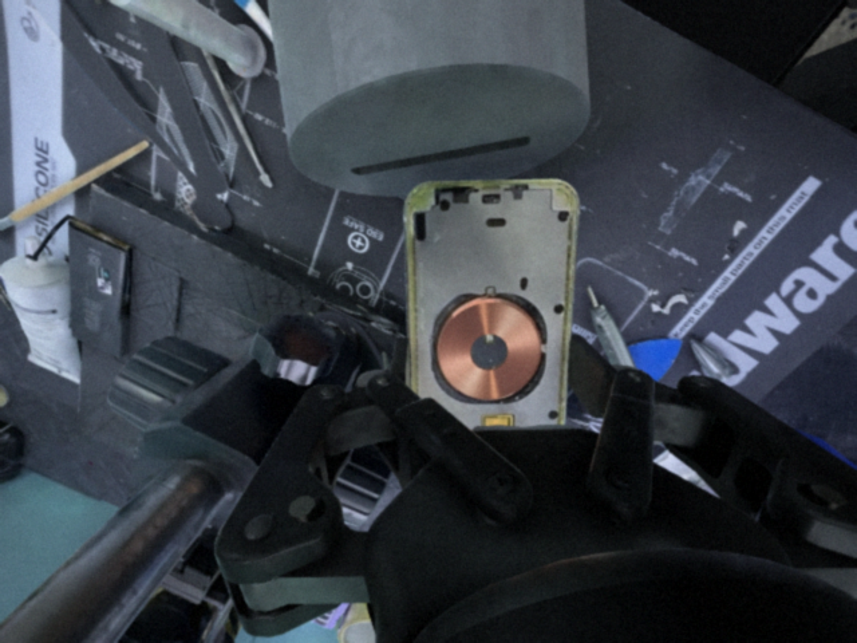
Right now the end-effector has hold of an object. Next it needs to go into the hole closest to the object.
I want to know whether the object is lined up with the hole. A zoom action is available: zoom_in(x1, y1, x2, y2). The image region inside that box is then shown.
zoom_in(280, 10, 800, 530)
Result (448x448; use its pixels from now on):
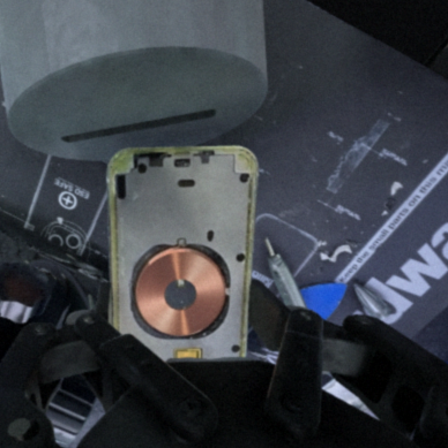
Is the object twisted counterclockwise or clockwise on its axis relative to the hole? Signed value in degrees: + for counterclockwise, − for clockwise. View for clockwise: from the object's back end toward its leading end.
-9.1
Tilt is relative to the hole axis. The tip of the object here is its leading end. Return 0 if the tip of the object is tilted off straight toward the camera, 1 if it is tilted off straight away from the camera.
0
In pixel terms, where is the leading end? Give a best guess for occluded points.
x=182, y=147
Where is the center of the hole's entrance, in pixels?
x=135, y=127
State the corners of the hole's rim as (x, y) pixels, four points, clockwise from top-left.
x=58, y=137, x=217, y=108, x=214, y=116, x=66, y=143
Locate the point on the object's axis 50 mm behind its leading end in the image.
x=180, y=247
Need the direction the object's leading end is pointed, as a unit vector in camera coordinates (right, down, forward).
[-0.02, -0.98, -0.20]
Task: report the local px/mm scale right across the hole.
2.0
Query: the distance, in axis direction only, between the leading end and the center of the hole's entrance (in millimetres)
12.9 mm
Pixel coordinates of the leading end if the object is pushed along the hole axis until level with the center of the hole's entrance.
x=180, y=120
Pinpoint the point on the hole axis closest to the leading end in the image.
x=138, y=153
